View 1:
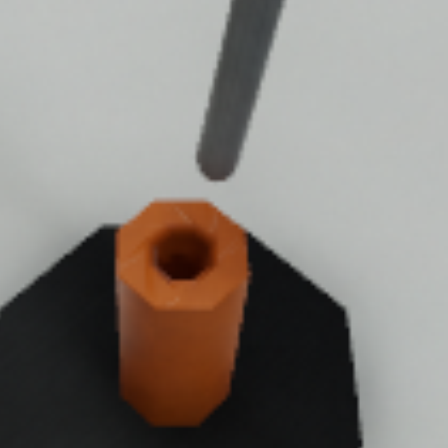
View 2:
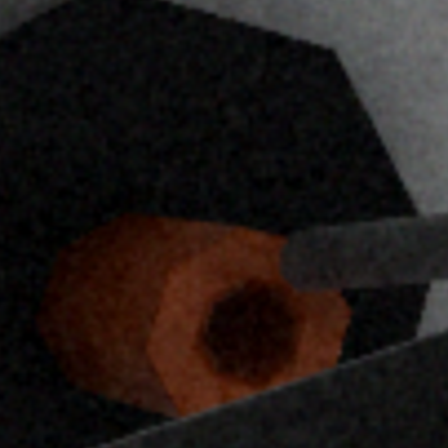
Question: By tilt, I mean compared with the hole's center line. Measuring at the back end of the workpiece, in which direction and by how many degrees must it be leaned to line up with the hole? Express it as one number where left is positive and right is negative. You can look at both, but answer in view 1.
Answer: +7°

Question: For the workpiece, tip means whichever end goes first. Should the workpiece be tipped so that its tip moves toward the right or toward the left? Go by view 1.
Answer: Its tip should move toward the right.

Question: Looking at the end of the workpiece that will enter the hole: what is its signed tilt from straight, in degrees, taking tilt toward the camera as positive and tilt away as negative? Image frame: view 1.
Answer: 3°

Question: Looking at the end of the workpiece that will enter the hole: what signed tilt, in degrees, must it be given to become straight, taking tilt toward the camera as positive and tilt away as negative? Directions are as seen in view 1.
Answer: -3°

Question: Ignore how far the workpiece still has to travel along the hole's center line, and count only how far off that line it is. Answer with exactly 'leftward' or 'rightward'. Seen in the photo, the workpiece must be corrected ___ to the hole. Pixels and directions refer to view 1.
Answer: leftward

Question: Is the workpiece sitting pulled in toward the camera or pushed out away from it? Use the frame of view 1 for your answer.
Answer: Pushed out away from the camera, 6.6 mm.

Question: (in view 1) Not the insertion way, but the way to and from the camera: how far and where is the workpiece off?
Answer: 6.6 mm too far from the camera

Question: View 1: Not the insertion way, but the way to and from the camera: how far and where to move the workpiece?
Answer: 6.6 mm closer to the camera
